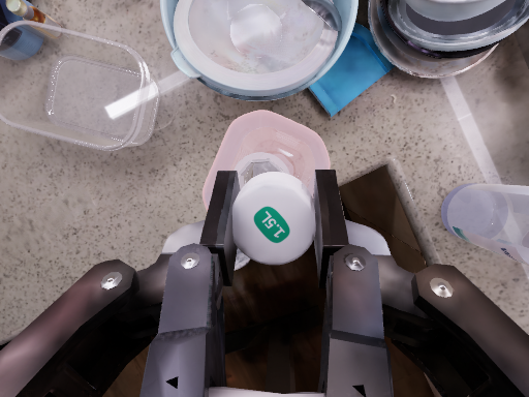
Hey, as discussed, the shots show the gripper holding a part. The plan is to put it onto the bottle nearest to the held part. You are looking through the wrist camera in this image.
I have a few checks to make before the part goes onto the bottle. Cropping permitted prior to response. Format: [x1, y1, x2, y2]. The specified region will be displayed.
[180, 120, 340, 280]
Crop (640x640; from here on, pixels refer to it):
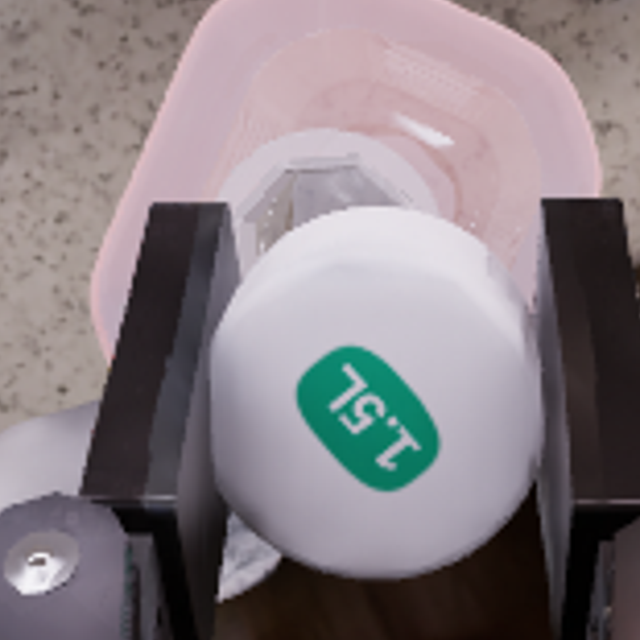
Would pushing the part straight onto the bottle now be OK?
No. Tilt the part's tail end 6.7° toward the top of the picture, pivoting on its leading end. Shift the part 7 mm to the left and 9 mm toward the top of the picture. Then guide it straight on.
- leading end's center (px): x=380, y=360
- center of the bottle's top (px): x=325, y=253
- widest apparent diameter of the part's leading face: 315 px
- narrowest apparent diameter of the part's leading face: 297 px
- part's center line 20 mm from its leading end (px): x=370, y=418
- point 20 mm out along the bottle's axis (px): x=314, y=262
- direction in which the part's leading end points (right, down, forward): [0.07, -0.21, 0.97]
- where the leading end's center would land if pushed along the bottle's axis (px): x=383, y=329
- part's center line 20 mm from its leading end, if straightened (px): x=377, y=391
